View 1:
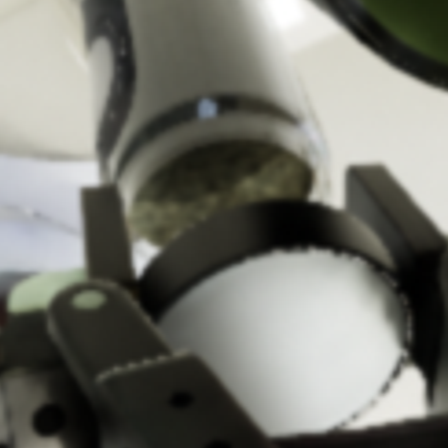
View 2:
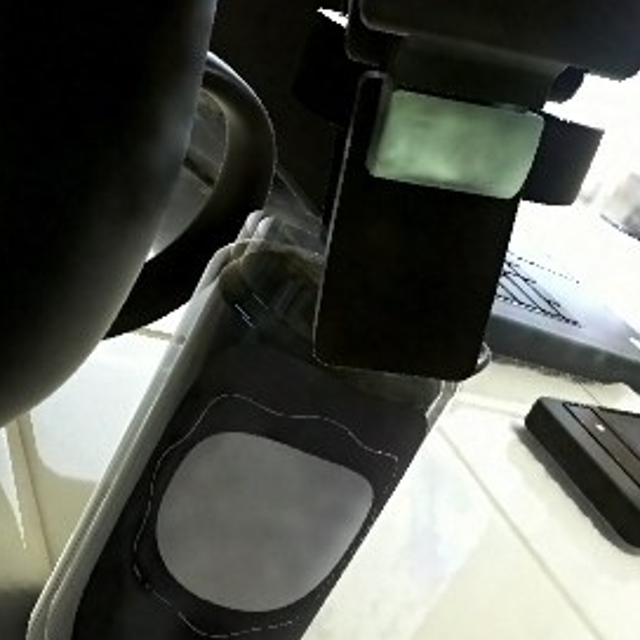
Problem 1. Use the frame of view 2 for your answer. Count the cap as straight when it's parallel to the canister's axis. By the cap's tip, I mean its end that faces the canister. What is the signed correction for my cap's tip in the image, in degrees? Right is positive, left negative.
-9.1°
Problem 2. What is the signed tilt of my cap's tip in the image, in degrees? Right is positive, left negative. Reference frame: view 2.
9.1°
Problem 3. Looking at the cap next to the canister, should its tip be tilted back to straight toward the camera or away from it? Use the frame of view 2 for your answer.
Its tip should be tilted back toward the camera.
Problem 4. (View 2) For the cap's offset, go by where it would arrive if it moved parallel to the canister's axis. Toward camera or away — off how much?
1.9 mm away from the camera.
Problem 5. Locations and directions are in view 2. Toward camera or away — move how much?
1.9 mm toward the camera.
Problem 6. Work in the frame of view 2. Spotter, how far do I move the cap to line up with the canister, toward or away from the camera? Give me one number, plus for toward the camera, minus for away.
+1.9 mm
